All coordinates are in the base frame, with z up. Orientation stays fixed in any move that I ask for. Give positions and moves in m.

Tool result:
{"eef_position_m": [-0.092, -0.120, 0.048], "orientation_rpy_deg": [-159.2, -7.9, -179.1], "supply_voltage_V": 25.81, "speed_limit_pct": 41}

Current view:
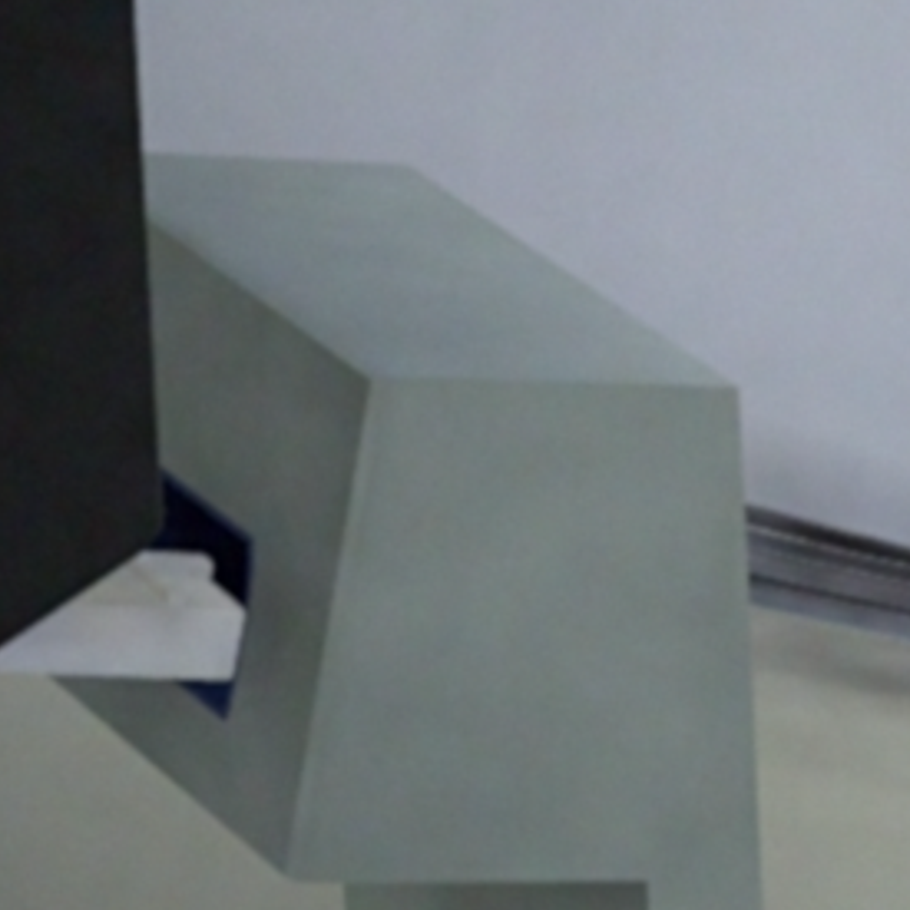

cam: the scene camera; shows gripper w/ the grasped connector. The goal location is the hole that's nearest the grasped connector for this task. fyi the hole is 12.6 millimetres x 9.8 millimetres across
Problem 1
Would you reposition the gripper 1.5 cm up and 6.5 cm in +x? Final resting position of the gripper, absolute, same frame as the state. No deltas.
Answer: [-0.027, -0.120, 0.063]
